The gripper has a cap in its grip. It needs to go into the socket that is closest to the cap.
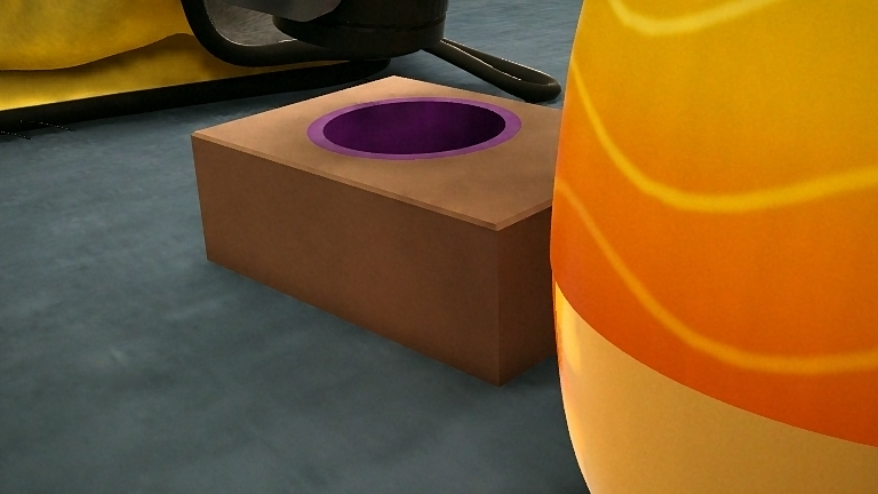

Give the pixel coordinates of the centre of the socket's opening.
[414, 125]
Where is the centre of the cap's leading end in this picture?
[358, 27]
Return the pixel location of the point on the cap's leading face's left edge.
[272, 19]
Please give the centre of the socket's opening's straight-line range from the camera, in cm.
17.8 cm
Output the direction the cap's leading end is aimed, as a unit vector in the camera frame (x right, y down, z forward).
[-0.11, 0.87, 0.47]
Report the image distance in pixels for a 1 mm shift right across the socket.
5.8
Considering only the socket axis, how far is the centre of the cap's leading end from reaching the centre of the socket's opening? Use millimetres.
16 mm
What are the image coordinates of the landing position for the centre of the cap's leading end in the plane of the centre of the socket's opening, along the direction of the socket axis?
[364, 119]
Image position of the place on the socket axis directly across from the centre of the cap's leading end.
[410, 31]
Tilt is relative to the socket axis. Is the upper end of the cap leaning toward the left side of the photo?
No
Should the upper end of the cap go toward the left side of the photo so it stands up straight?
Yes
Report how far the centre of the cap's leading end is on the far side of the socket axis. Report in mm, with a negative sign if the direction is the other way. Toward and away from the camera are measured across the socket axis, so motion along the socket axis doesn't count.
5
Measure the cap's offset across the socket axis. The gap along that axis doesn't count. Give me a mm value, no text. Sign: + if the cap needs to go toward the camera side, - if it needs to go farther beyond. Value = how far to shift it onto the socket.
5
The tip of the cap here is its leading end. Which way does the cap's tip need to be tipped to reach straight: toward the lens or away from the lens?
Toward the lens, by 5.6°.
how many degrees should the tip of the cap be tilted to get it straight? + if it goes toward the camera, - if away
+5.6°
